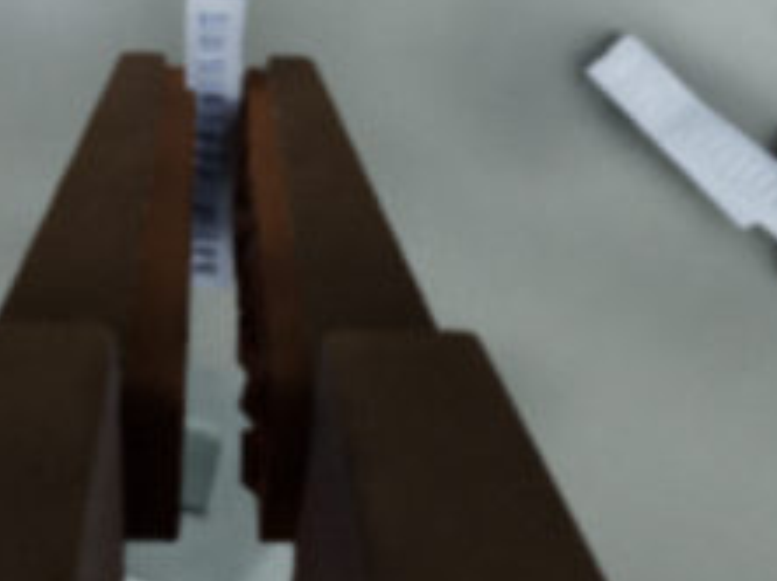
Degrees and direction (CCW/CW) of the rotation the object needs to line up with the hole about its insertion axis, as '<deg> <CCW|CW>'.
7.5 CW
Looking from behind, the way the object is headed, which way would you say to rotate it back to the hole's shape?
Clockwise.
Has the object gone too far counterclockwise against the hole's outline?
Yes
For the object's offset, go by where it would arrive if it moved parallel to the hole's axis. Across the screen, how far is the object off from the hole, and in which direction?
3 mm to the right
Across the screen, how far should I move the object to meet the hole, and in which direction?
3 mm to the left
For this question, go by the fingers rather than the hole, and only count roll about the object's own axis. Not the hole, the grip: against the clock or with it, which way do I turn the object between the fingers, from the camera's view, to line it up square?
against
